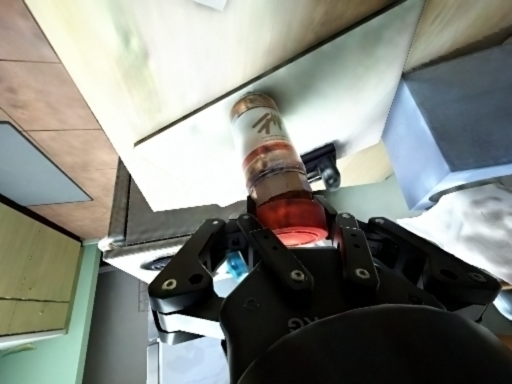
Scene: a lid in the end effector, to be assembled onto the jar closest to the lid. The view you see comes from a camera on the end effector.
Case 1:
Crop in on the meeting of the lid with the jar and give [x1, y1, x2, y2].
[240, 160, 350, 270]
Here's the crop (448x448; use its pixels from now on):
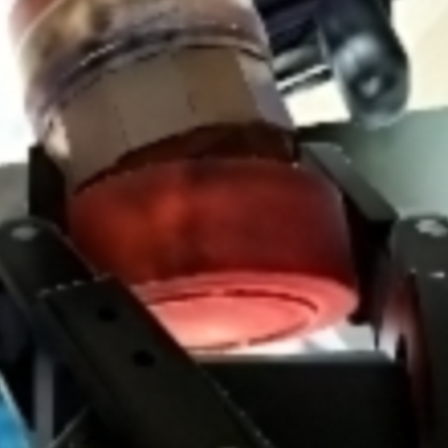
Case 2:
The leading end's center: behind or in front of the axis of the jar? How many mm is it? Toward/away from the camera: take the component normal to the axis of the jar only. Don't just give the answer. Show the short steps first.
Leading end at (194, 220), jar at (183, 187)
Gap along the axis ≈ 6.9 mm
Pushed straight on, it lands at (183, 189)
Its miss has a component of 2.4 px away from the viewer
Scale that way ≈ 1.94 px/mm
Offset = 2.4 / 1.94 = 1.2 mm
Answer: Behind, 1.2 mm
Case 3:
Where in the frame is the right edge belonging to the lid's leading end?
(342, 201)
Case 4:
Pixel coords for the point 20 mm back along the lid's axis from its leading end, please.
(207, 322)
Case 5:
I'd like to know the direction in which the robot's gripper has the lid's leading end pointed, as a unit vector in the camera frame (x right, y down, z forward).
[-0.03, -0.87, 0.48]
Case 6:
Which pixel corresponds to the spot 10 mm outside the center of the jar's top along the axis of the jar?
(200, 233)
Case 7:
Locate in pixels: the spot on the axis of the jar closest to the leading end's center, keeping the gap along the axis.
(195, 218)
